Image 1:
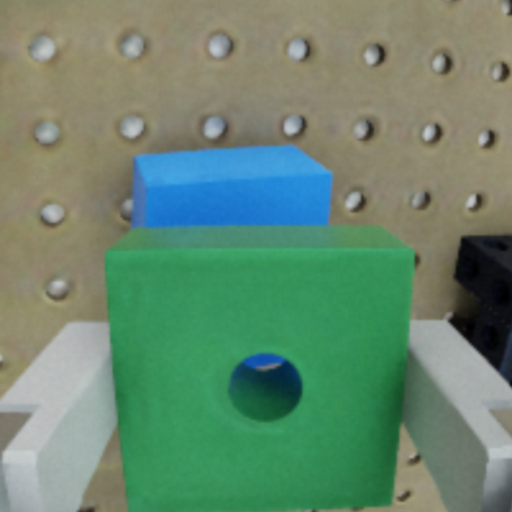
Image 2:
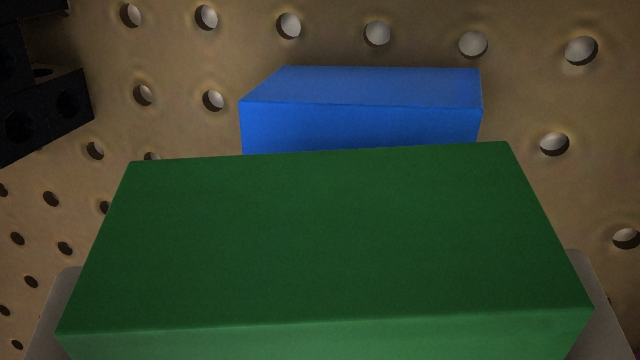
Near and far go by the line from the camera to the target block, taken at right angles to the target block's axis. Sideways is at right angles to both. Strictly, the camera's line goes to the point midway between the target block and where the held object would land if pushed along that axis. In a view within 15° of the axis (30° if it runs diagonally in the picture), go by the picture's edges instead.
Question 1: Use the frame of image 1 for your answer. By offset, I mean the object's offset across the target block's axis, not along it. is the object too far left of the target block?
yes
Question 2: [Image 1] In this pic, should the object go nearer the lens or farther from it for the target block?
Nearer
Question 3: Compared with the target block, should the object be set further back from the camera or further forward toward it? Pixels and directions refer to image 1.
Further forward
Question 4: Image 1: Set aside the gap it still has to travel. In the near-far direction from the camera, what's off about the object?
It's too far from the camera.
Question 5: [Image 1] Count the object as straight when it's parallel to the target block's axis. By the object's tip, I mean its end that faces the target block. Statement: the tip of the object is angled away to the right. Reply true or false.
true
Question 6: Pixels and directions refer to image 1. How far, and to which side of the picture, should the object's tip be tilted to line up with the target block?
8° to the left
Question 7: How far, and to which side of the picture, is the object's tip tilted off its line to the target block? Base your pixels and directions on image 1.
8° to the right
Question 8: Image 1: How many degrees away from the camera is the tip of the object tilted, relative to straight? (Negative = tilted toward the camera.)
19°
